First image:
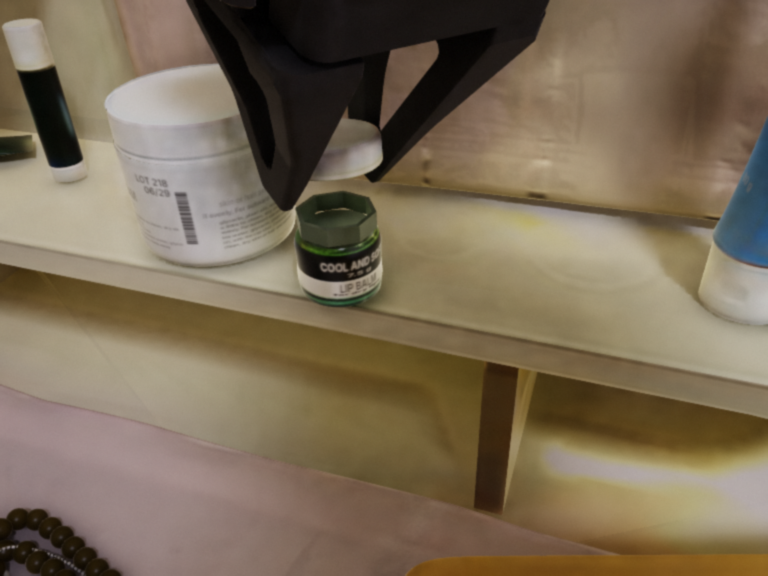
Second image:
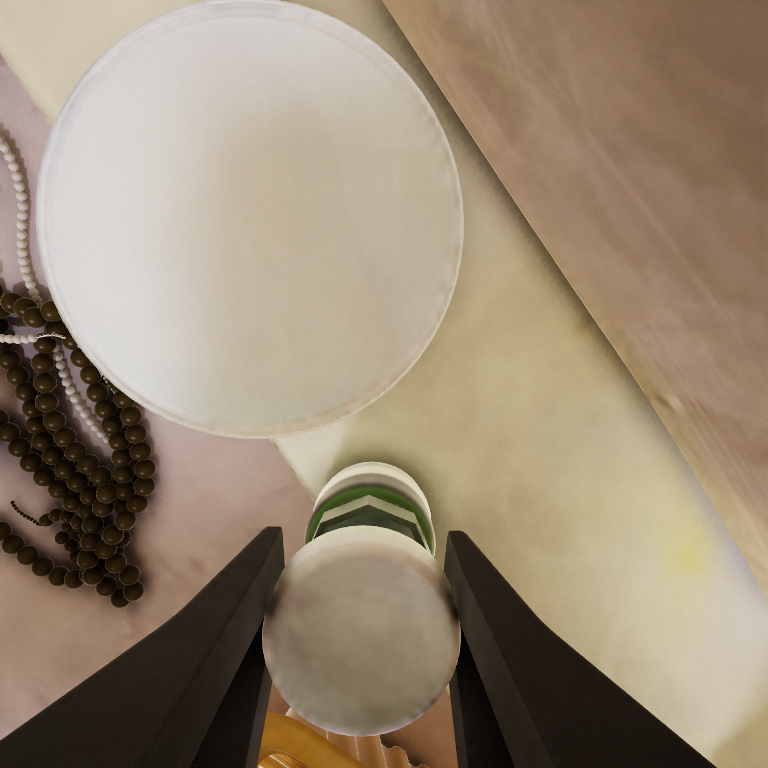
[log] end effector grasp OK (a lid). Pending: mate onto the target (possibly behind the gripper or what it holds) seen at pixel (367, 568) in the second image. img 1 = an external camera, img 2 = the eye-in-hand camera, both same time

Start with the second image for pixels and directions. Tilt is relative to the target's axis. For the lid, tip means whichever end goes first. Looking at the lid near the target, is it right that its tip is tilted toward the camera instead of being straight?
No
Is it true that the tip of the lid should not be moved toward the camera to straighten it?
No
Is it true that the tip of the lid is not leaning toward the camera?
Yes
